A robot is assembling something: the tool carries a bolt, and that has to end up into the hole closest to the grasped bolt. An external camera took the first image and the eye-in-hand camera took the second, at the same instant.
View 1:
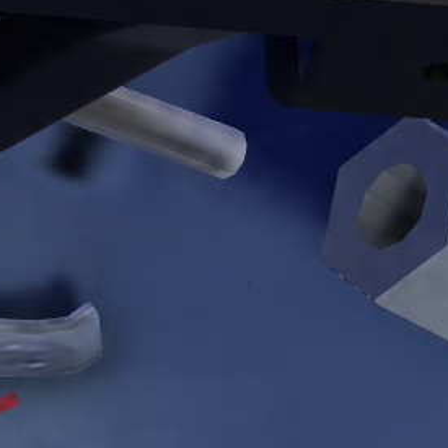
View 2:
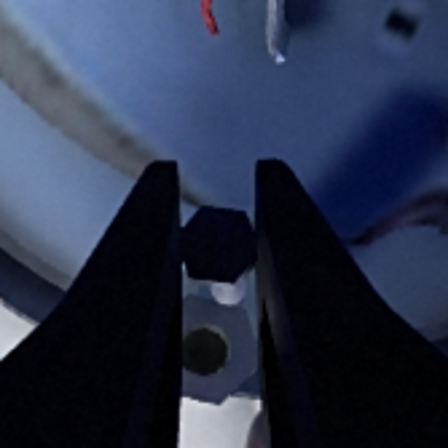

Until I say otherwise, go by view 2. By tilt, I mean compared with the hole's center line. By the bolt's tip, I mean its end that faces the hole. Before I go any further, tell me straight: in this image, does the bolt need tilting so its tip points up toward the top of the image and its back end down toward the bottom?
Yes

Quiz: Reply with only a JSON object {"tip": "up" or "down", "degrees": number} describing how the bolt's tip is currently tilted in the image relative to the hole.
{"tip": "down", "degrees": 5}

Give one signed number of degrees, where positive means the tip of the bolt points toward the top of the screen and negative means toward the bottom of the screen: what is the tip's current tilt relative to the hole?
-5

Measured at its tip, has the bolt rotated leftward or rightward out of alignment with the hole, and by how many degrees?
Rightward, 4°

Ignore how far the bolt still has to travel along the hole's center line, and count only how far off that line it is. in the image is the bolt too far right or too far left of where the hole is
too far right

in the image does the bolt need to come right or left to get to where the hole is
left

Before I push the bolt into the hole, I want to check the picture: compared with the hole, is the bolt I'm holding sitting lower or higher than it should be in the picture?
higher

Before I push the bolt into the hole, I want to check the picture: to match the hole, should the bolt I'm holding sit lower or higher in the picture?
lower
